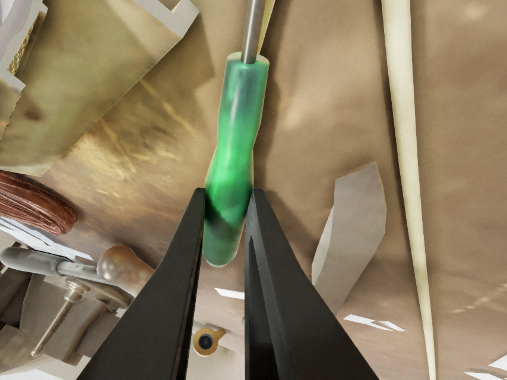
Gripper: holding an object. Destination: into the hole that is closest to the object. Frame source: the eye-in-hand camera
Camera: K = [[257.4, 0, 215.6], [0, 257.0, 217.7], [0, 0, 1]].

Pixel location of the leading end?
[217, 256]

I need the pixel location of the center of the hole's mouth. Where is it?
[205, 341]

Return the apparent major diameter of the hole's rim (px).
15

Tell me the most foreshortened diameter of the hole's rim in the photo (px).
13

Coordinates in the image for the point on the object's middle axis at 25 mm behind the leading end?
[222, 229]

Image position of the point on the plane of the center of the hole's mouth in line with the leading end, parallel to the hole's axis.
[203, 335]

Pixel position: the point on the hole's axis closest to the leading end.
[223, 270]

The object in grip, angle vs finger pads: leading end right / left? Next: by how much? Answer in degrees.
1 deg left

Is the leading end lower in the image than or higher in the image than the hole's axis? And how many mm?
7.2 mm higher

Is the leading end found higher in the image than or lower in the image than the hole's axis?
Higher

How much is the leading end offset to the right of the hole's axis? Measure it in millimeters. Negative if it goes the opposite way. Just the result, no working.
-2.7

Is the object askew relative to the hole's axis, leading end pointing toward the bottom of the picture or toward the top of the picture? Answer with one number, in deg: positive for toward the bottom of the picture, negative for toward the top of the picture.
4

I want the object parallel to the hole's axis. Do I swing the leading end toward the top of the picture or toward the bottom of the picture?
Up
